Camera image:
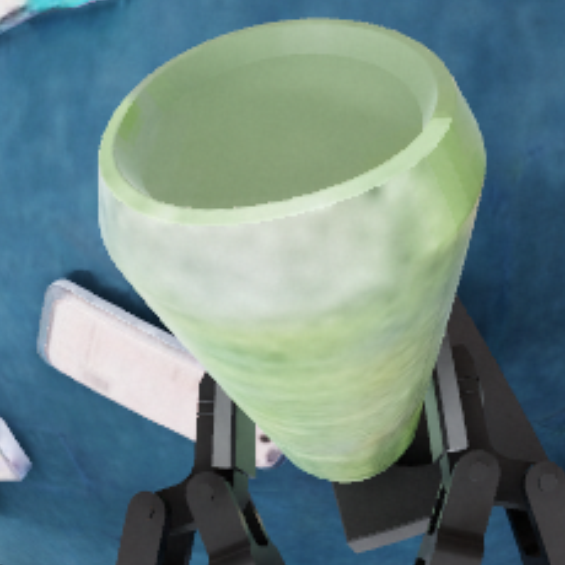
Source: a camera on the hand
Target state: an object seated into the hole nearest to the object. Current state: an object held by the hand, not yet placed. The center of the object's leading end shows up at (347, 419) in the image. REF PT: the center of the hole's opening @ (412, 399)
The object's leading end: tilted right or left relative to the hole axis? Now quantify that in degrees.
Left, 3°
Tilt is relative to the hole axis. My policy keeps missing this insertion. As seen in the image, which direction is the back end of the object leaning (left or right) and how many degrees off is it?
Right, 3 degrees
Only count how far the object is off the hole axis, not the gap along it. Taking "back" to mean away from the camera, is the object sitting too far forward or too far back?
too far forward
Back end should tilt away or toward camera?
away
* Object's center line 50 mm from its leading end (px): (336, 374)
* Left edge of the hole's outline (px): (341, 413)
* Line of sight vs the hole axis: 29°
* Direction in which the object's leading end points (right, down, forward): [0.12, 0.56, 0.82]
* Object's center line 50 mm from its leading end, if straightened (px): (323, 349)
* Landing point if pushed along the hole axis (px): (349, 426)
